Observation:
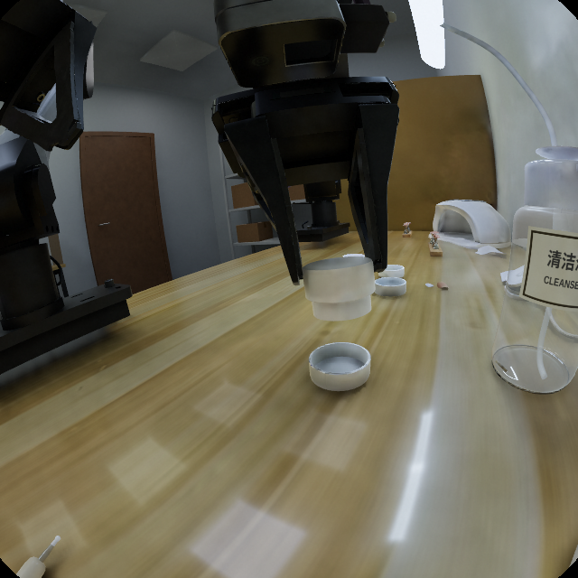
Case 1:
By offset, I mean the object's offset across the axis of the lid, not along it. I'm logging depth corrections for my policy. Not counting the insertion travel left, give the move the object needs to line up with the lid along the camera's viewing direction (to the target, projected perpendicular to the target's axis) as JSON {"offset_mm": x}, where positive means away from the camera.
{"offset_mm": 1.8}

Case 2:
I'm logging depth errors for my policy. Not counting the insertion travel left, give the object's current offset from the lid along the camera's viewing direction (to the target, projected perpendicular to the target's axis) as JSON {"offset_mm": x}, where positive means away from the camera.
{"offset_mm": -1.8}

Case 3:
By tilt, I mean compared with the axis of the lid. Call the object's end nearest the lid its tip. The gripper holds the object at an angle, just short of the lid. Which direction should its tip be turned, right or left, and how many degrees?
Left, 3 degrees

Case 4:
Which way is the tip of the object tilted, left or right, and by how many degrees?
Right, 3 degrees

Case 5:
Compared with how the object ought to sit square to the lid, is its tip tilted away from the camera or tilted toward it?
Toward it

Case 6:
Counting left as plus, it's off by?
-2.1 mm

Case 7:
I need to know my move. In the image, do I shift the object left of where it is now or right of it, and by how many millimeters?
Left of it, 2.1 mm
